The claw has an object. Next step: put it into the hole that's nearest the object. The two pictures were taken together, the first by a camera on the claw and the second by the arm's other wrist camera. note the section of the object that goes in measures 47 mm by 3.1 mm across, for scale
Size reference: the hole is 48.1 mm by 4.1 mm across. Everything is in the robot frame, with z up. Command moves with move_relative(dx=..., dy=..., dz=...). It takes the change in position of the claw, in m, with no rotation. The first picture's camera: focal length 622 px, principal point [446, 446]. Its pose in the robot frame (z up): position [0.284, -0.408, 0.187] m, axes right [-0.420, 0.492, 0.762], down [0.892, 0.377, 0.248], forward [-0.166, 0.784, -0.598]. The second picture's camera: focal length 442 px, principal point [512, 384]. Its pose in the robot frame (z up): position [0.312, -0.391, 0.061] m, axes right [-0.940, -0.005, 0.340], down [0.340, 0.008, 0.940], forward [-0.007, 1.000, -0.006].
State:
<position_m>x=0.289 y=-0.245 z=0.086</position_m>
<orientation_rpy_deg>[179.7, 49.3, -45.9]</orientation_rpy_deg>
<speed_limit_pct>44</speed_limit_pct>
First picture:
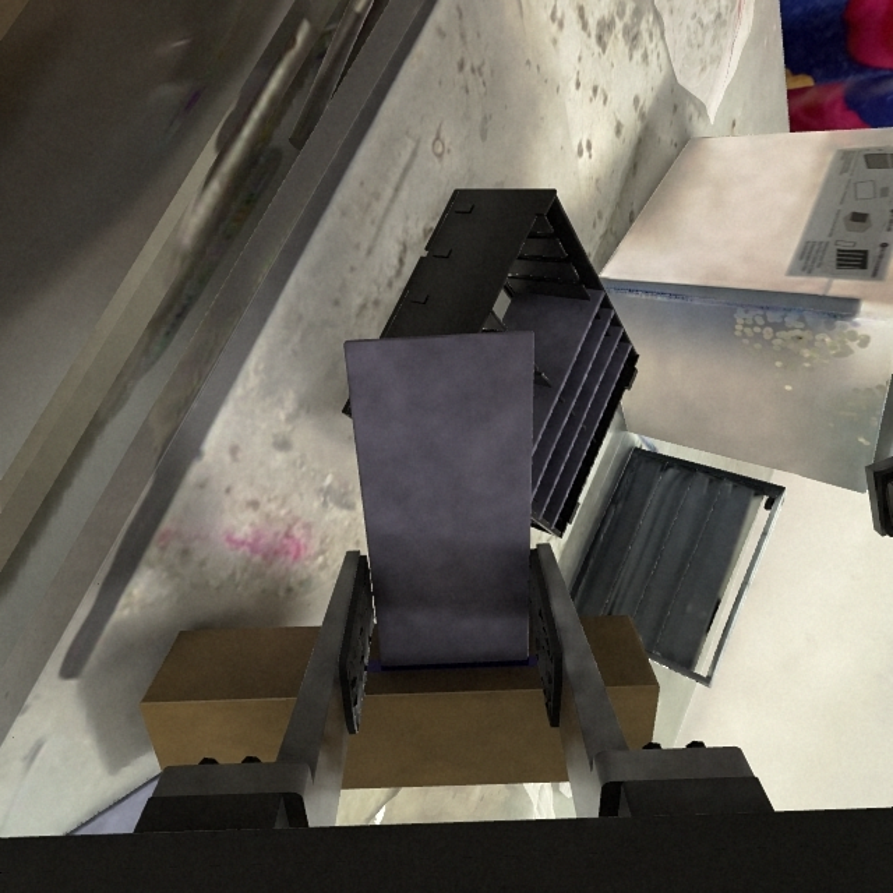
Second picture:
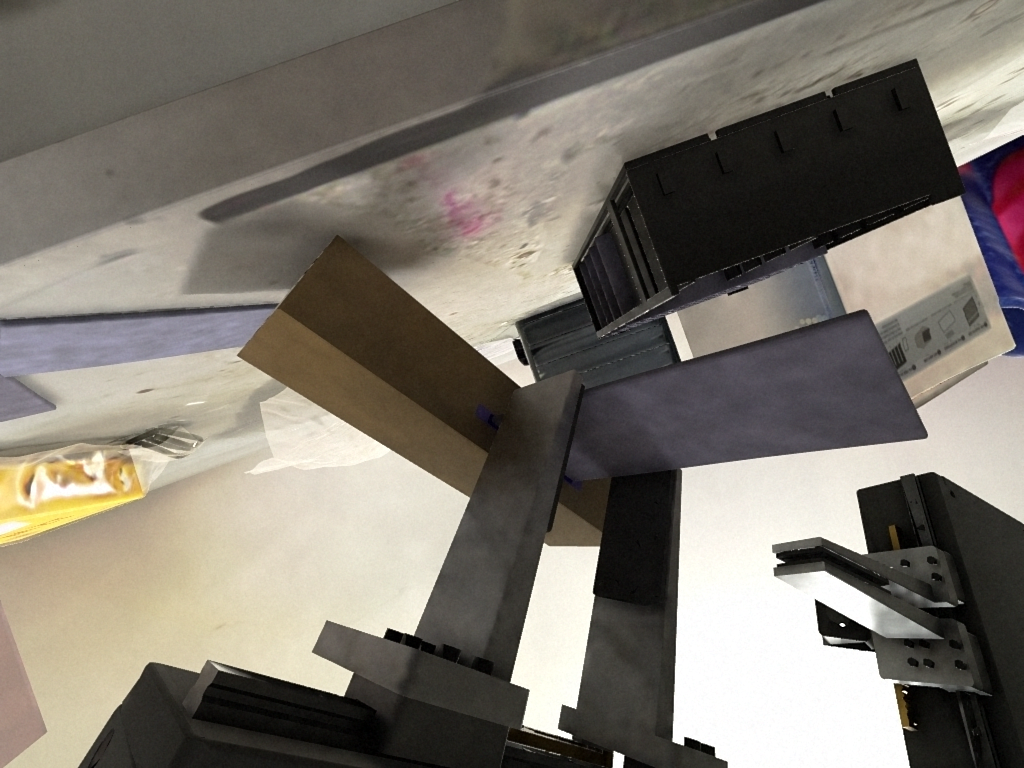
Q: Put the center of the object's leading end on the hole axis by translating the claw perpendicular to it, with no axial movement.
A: move_relative(dx=0.000, dy=0.000, dz=0.000)

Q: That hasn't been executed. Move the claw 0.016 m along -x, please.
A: move_relative(dx=-0.016, dy=0.000, dz=0.000)
